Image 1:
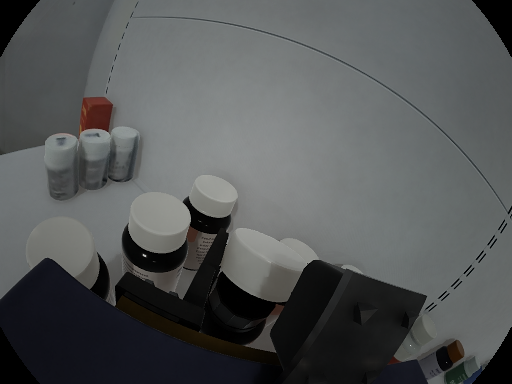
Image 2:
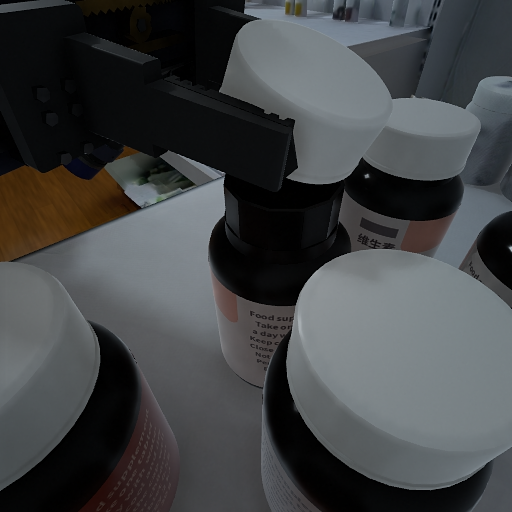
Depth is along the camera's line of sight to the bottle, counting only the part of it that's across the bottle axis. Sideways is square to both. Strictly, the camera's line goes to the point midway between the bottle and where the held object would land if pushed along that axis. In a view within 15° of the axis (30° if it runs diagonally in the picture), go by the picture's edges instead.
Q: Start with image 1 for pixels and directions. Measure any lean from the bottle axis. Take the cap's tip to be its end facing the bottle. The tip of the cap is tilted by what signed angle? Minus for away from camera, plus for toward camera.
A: +22°
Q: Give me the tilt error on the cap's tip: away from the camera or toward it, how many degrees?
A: Toward the camera, 22°
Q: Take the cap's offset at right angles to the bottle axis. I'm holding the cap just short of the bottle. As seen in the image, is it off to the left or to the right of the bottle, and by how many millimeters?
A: To the left, 2 mm
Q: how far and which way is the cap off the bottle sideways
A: 2 mm left
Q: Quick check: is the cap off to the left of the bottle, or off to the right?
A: It's off to the left.
